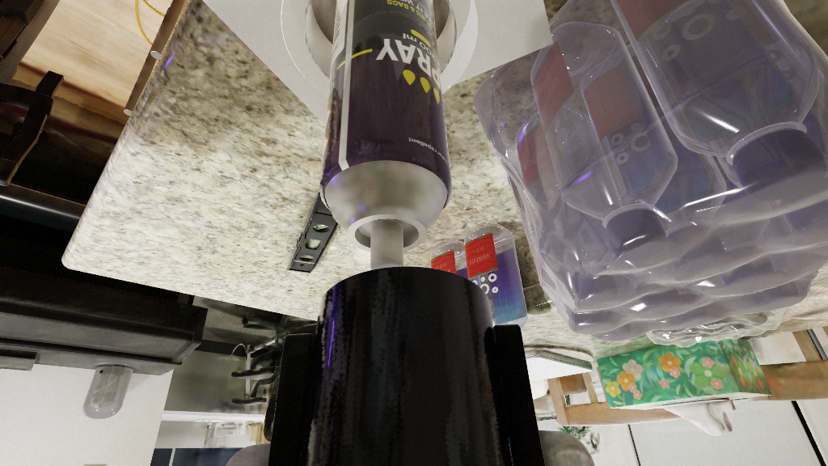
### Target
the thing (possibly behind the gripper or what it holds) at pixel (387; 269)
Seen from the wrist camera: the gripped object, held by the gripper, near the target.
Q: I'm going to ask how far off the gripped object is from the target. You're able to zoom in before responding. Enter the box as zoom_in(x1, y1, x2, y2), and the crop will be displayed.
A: zoom_in(290, 166, 590, 466)
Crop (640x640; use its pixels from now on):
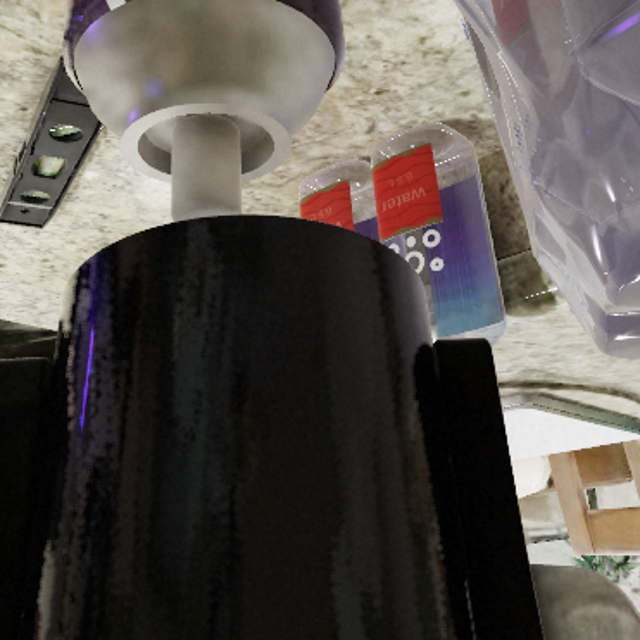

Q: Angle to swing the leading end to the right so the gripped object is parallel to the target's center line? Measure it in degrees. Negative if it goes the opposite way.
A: -1

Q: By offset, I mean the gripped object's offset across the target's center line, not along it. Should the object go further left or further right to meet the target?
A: left

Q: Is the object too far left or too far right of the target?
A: right

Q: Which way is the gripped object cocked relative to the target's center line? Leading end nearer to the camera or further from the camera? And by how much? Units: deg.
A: Further, 10 degrees

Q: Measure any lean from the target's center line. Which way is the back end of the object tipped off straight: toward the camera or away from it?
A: The back end is tipped toward the camera.

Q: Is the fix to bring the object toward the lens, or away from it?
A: Away from the lens, 11.7 mm.

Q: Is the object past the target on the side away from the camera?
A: No
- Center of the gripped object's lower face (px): [244, 315]
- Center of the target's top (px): [206, 221]
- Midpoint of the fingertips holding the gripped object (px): [242, 349]
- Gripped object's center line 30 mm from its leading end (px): [247, 536]
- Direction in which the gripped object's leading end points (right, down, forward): [-0.02, -0.78, 0.63]
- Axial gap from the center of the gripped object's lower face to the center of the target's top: 20.2 mm
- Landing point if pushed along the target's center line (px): [241, 190]
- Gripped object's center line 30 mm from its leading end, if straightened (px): [251, 543]
